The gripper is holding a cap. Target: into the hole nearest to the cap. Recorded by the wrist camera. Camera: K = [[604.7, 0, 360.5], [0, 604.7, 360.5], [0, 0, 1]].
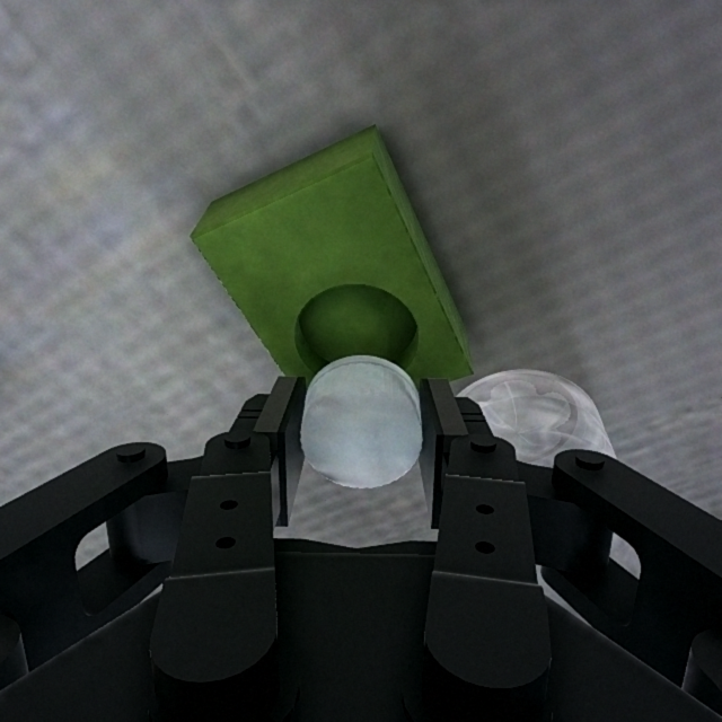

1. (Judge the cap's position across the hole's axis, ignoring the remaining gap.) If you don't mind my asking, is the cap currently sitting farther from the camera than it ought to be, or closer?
farther

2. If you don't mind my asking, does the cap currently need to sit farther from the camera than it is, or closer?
closer

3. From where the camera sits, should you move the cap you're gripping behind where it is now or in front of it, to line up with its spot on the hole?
In front

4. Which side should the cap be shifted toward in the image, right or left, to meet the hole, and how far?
Left, 3.2 mm

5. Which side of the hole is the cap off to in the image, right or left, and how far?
Right, 3.2 mm

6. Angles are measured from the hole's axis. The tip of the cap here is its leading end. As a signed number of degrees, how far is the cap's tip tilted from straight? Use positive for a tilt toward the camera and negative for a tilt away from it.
-8°

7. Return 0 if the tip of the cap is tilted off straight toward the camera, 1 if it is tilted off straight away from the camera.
1

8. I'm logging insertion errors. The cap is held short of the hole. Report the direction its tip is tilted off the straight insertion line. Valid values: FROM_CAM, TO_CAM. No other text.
FROM_CAM
